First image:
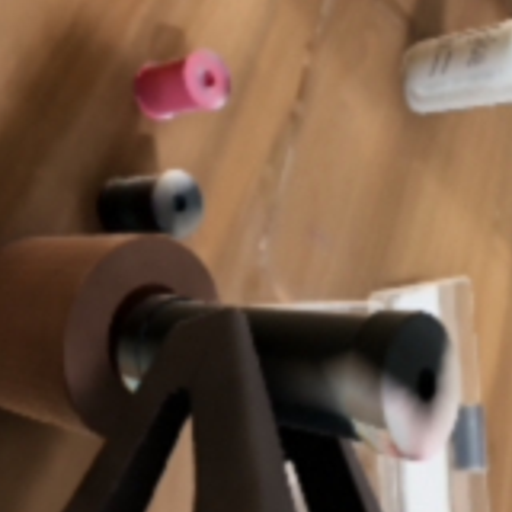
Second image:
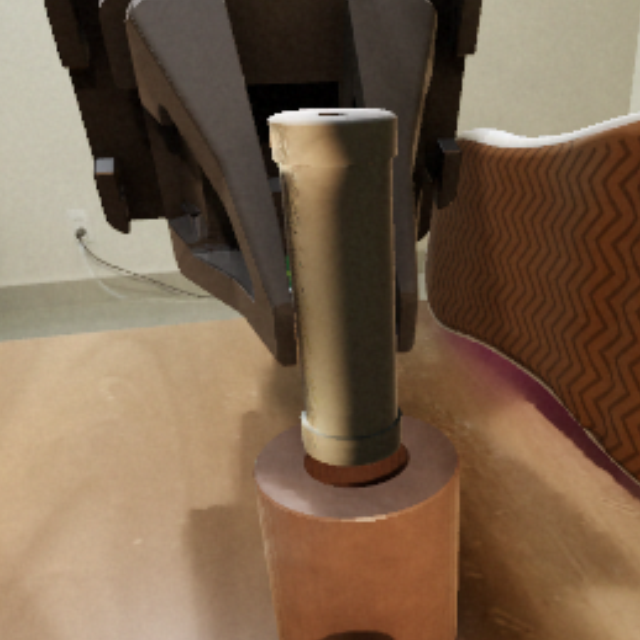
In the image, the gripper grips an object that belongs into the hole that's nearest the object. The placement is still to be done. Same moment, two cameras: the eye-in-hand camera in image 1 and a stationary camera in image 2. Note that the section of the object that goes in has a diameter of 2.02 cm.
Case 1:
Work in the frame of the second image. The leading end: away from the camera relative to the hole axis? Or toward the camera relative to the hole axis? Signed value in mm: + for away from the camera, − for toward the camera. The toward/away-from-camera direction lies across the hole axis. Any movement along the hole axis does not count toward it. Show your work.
The second image: leading end at (353, 442), hole at (356, 458)
The first image: leading end at (156, 346), hole at (150, 336)
Let g be the gap along the axis, d the offset away from the second image's camera, and s the offset to the right in the second image
s ≈ -0.5 mm
In the second image it looks 3.2 mm out along the axis: 0.85 g + 0.53 d = 3.2
In the first image it looks 1.7 mm across the axis (down is positive): 0.89 d - 0.46 s = 1.7
Solving: g = 2.7 mm, d = 1.7 mm
Answer: 1.7

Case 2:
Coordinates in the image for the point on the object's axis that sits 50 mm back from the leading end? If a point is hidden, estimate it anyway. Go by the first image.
(357, 374)

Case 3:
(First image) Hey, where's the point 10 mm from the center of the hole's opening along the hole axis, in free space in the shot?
(182, 341)

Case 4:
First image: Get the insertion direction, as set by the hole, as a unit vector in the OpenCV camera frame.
[-0.70, 0.14, 0.70]

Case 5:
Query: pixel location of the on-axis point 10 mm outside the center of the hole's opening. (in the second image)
(353, 415)

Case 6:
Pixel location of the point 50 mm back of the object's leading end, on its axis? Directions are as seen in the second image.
(337, 191)

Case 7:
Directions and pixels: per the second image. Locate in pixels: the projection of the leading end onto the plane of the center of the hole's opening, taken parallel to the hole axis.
(354, 454)

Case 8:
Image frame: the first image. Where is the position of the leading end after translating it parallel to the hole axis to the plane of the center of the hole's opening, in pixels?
(148, 345)
